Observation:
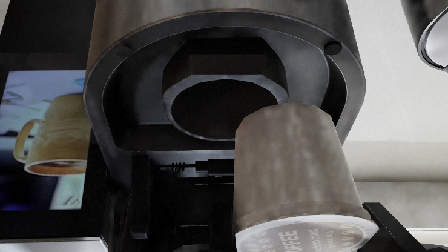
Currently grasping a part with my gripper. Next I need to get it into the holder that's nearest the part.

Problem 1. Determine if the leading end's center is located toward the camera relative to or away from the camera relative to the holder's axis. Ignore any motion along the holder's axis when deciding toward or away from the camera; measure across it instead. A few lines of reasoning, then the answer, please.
Leading end at [283, 128], holder at [224, 110]
Gap along the axis ≈ 19.7 mm
Pushed straight in, it lands at [278, 86]
Its miss has a component of 18.8 px toward the camera
Scale that way ≈ 1.4 px/mm
Offset = 18.8 / 1.4 = 13.4 mm
Answer: toward
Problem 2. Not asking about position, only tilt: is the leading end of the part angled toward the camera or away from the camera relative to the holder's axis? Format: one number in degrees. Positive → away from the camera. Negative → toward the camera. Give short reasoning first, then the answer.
Leading end at [283, 128]
30 mm back along its center line: [295, 202]
If it were straight, that would be at [293, 201]
The difference has a component of 1.1 px away from the camera
At about 1.14 px/mm, that's 1.1 / 1.14 = 1.0 mm
Its tail end leans asin(1.0 / 30) = 2° that way, so its leading end points toward the camera
Answer: -2
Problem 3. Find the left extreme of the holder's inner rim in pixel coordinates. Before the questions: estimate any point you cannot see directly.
[172, 115]
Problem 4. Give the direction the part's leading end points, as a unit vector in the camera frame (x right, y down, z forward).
[-0.07, -0.86, 0.50]
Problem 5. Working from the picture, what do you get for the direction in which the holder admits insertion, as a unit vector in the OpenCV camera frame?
[-0.04, -0.85, 0.53]
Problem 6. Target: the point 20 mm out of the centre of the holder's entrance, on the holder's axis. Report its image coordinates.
[227, 151]
